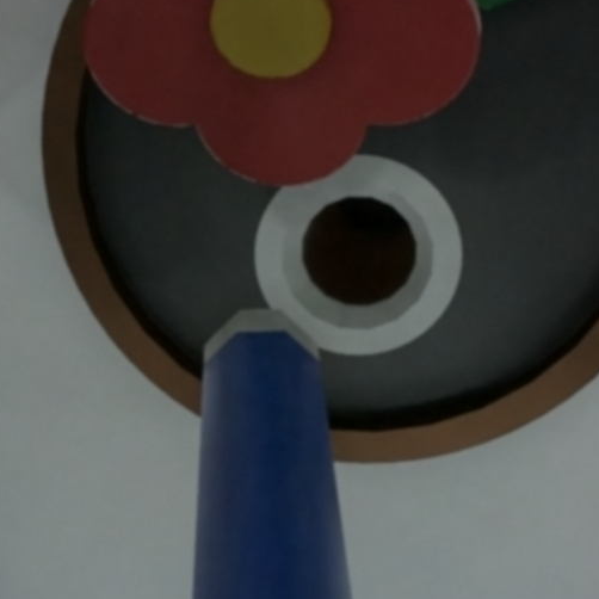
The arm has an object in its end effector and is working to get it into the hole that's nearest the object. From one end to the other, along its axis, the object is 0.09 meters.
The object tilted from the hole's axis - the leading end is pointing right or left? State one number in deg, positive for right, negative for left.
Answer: -11

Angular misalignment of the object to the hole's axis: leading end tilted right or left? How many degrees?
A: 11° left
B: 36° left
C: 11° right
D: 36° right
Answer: A

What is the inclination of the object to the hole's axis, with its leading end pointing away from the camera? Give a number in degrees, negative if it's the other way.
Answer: -1

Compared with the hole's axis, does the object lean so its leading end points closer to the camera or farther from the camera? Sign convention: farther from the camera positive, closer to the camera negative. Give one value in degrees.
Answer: -1

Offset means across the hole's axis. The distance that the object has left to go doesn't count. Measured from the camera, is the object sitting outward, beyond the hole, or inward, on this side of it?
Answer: Outward
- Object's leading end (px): (260, 351)
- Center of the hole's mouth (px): (356, 257)
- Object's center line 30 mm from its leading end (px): (267, 520)
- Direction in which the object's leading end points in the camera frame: [0.07, -0.47, 0.88]
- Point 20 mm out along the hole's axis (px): (335, 313)
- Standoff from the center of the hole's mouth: 25 mm
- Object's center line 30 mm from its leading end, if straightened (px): (193, 486)
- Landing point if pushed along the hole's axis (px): (297, 276)
